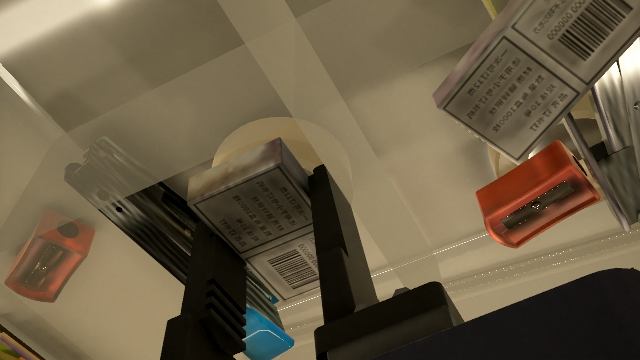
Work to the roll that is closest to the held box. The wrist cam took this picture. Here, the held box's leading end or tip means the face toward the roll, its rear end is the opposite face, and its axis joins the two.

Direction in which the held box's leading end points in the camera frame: [-0.09, -0.68, 0.73]
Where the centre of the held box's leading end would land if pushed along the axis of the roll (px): (281, 173)
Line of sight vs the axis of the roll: 41°
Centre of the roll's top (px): (281, 198)
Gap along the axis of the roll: 19.0 mm
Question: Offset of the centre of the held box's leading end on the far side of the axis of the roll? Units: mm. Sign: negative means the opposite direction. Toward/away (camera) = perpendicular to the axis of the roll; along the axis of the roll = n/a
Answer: -10.2
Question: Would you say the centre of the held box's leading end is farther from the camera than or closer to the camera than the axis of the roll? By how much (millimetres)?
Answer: Closer, 10.2 mm
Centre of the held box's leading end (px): (280, 214)
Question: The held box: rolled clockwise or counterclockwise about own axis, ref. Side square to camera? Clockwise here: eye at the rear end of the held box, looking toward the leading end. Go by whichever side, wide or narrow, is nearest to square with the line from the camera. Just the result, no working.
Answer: Counterclockwise
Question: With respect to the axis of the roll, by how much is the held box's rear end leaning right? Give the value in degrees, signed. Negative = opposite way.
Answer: +4
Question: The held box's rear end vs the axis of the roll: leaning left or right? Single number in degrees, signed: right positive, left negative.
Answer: +4
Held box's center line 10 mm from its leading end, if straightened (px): (279, 238)
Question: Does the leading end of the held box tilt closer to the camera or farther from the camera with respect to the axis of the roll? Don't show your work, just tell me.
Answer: Closer
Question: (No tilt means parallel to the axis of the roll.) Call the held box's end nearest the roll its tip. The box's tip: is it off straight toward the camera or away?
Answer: Toward, by 3°.
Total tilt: 5°
